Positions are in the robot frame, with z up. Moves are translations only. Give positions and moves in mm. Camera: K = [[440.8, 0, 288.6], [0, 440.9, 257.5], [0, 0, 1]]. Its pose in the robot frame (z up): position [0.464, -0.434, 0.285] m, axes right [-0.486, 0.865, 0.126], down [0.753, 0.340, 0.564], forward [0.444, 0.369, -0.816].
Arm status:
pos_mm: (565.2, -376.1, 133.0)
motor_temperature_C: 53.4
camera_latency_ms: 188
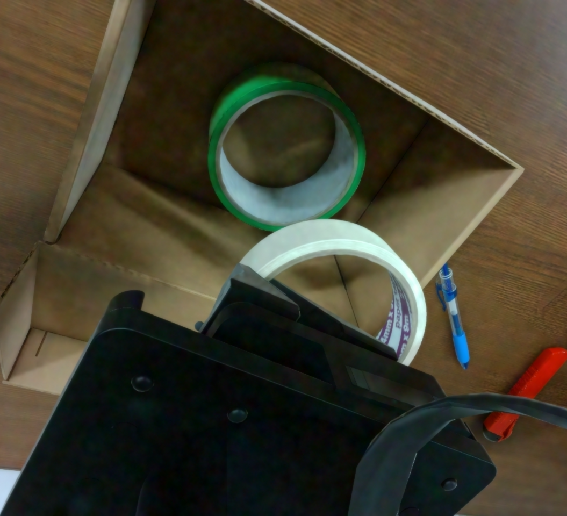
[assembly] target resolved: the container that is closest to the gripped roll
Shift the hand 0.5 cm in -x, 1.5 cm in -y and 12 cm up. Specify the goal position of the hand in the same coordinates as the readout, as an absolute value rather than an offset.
(560.2, -391.1, 253.0)

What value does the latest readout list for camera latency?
188 ms
